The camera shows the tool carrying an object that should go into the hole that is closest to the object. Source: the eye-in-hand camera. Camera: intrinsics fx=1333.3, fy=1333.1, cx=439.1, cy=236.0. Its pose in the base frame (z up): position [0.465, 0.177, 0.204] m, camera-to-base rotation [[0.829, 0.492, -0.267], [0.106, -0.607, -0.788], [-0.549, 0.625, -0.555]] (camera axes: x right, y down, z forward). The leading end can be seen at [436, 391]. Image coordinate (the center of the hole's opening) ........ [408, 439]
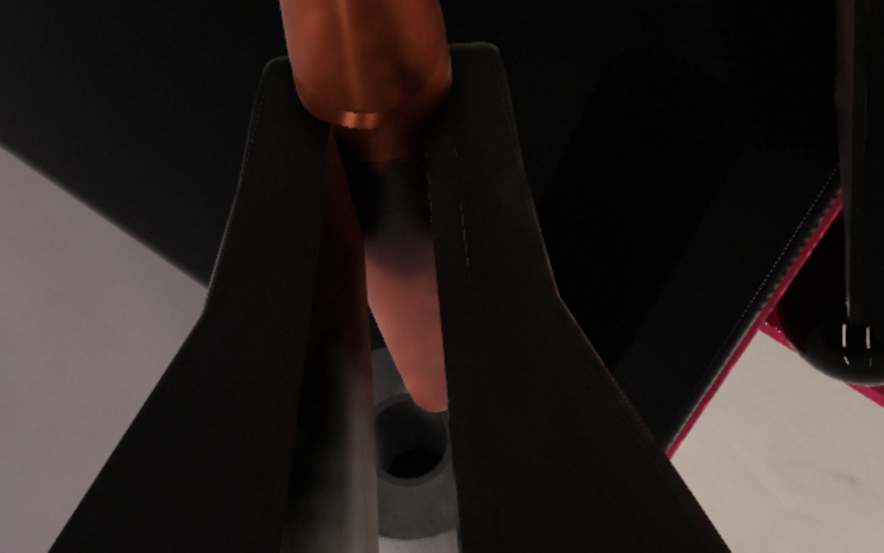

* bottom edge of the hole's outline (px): [407, 478]
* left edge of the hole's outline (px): [368, 439]
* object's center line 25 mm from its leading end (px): [422, 317]
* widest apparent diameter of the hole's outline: 79 px
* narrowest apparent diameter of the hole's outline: 77 px
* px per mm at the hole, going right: 6.9
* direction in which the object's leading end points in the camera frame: [0.06, 0.42, 0.90]
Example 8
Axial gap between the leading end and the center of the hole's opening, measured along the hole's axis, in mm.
Hard to tell from nearly end-on: roughly 16 to 37 mm. A side view would settle it.
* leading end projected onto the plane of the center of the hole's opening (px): [443, 434]
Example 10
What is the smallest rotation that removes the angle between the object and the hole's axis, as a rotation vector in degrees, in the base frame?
[4, 1, -4]
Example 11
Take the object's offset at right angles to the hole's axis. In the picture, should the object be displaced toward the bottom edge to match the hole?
Yes
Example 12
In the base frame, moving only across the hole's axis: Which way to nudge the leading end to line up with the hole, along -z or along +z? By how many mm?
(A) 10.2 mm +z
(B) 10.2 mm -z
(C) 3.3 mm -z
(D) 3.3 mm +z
D
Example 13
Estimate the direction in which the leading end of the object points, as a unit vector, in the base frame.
[0.01, -0.96, -0.27]
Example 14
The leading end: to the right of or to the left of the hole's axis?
right
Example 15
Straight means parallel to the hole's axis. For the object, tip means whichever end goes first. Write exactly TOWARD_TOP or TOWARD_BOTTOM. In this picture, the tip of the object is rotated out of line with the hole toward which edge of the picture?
TOWARD_BOTTOM
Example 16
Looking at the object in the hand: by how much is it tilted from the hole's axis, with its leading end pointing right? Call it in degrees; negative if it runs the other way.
1
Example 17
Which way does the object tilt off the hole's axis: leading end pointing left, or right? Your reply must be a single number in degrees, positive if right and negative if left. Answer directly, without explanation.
1
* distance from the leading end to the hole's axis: 5.2 mm
